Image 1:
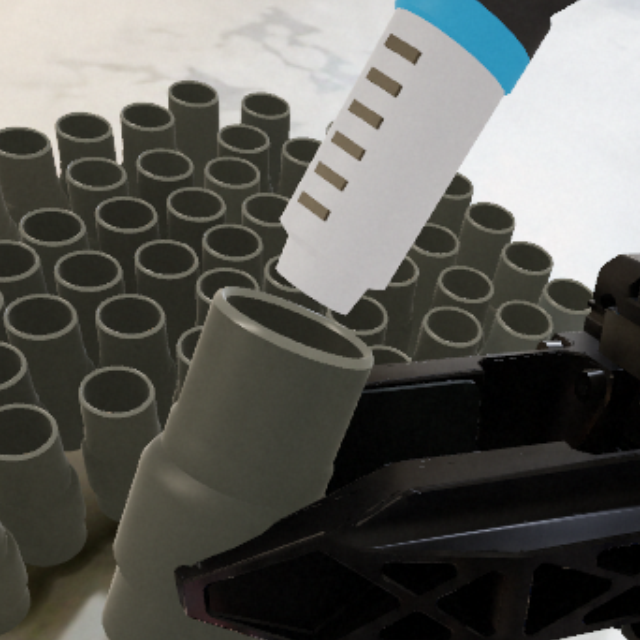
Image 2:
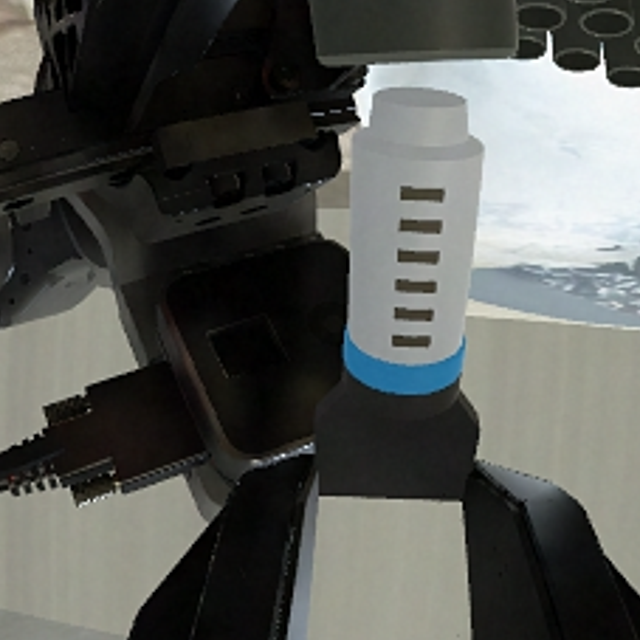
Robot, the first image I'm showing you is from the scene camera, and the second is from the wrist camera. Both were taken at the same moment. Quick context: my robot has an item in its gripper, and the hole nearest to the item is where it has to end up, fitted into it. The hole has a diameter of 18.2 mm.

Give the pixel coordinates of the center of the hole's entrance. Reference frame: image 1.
[298, 323]
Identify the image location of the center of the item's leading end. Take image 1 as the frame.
[311, 291]
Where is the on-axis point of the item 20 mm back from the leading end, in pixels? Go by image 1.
[401, 138]
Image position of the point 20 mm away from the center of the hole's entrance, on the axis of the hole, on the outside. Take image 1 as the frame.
[358, 159]
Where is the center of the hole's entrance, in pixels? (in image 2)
[418, 58]
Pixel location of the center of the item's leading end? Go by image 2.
[420, 96]
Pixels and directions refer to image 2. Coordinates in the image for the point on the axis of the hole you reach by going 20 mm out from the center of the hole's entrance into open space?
[431, 235]
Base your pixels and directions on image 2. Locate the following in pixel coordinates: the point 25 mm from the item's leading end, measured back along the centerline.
[408, 297]
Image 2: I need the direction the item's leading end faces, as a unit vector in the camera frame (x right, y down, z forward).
[-0.05, -0.74, -0.67]
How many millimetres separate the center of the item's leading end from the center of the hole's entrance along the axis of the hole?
4.2 mm
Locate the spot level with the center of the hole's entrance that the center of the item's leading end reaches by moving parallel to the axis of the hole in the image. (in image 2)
[416, 58]
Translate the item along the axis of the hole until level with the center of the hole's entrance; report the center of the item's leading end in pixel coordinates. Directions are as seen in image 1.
[299, 323]
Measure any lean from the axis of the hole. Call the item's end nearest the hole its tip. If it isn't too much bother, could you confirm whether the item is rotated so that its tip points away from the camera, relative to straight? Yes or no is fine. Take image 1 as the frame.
No
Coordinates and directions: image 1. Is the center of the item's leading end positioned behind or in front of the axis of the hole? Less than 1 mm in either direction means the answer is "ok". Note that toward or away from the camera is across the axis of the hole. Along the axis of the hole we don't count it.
ok
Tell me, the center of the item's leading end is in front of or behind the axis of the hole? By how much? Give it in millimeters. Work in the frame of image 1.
0.0 mm
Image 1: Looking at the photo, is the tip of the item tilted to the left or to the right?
To the left.
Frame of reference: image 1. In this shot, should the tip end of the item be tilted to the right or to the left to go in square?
It should be tilted to the right.
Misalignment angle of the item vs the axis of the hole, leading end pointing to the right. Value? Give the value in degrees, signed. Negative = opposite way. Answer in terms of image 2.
7
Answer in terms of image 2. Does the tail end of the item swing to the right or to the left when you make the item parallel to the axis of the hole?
right
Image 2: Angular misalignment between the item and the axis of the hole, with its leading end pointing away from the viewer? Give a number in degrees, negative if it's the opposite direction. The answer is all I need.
-8
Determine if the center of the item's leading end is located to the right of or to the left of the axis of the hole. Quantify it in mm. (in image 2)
0.2 mm left
